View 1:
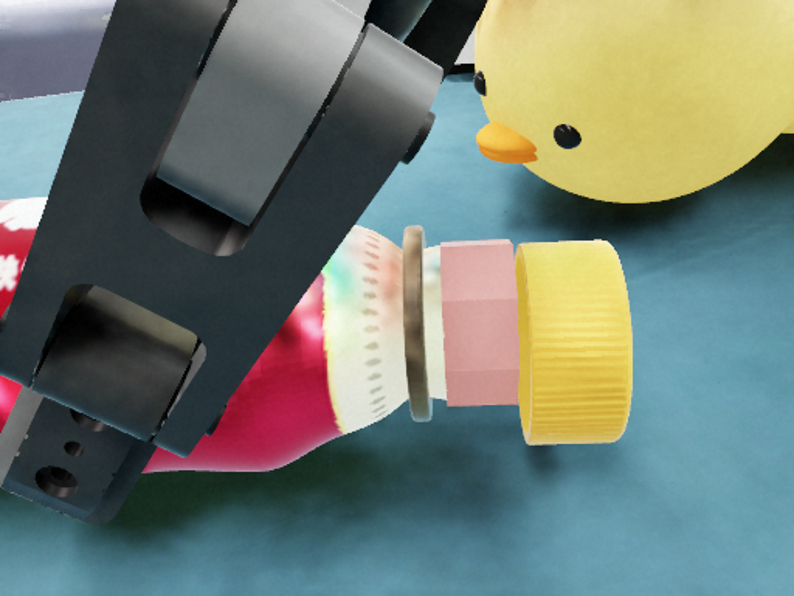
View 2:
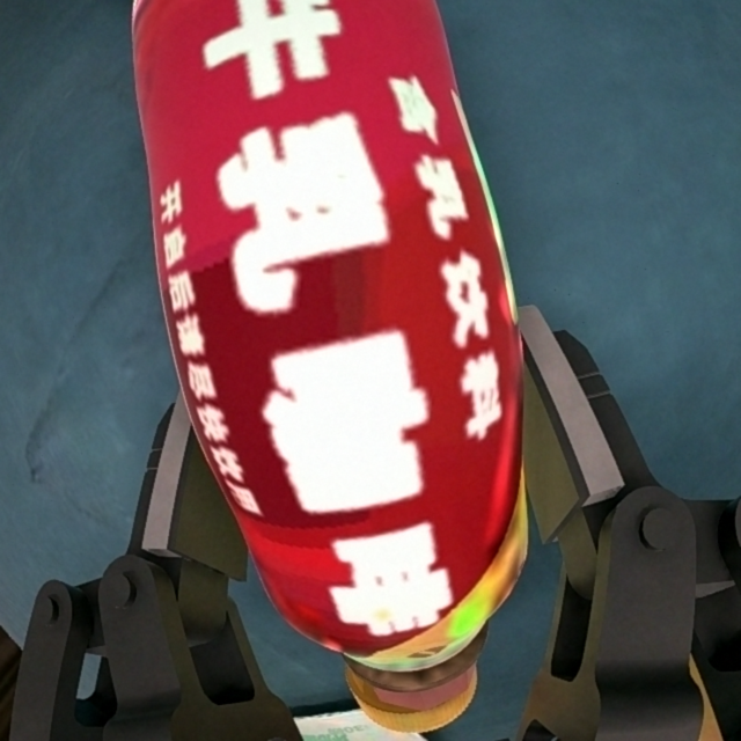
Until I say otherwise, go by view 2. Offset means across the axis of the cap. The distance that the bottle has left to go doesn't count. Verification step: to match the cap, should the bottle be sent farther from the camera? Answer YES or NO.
YES

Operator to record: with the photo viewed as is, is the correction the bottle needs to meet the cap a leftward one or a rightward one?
Leftward
